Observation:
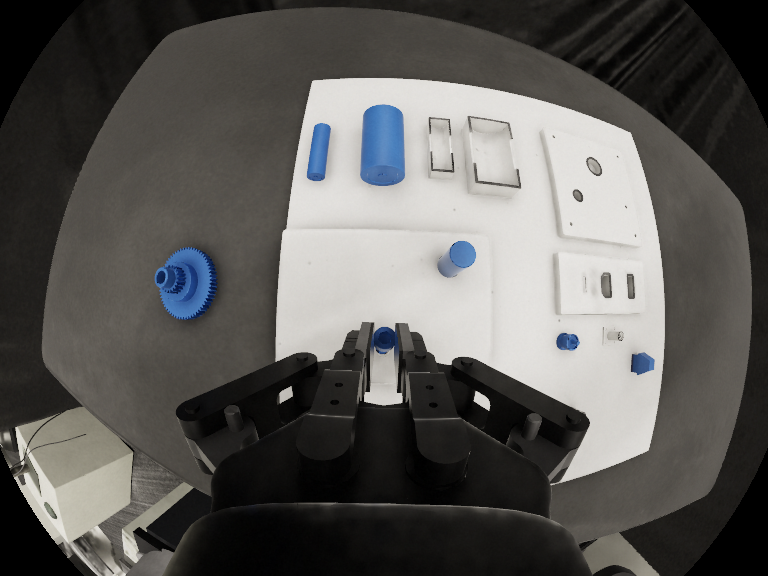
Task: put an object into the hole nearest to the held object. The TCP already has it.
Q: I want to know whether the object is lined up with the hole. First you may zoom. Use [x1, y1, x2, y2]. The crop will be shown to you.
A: [330, 300, 430, 400]
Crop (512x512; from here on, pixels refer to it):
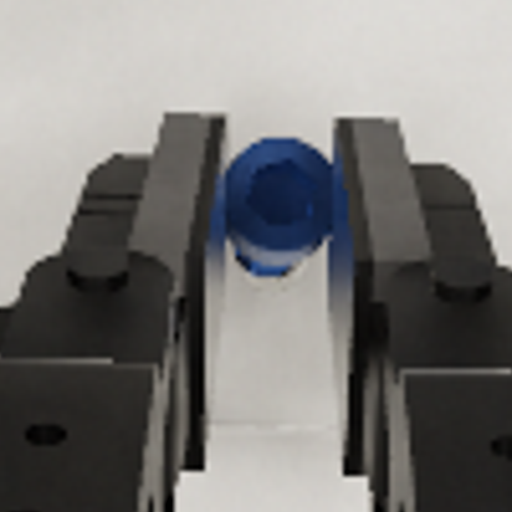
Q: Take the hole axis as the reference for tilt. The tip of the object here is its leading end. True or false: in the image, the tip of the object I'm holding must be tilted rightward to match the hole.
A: True
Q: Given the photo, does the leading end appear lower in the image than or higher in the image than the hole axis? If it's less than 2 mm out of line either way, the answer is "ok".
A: higher
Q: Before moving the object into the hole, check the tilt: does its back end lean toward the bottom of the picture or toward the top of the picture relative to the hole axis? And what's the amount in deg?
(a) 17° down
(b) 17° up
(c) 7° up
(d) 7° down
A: b
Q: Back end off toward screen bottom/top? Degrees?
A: Toward screen top, 17°
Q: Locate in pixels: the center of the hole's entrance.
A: (272, 258)
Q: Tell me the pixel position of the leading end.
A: (266, 246)
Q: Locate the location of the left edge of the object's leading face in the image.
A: (232, 246)
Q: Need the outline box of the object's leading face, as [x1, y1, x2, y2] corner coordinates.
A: [233, 215, 298, 278]
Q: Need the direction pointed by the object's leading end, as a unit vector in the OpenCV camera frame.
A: [-0.06, 0.39, 0.92]
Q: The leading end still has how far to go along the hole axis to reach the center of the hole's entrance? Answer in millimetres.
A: Hard to tell when looking along the axis: roughly 0 to 19 mm. A look from the side would help.
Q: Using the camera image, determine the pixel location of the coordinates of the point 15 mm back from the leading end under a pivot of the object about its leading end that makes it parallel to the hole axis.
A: (265, 260)
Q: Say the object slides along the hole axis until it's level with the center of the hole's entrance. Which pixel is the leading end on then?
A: (266, 239)
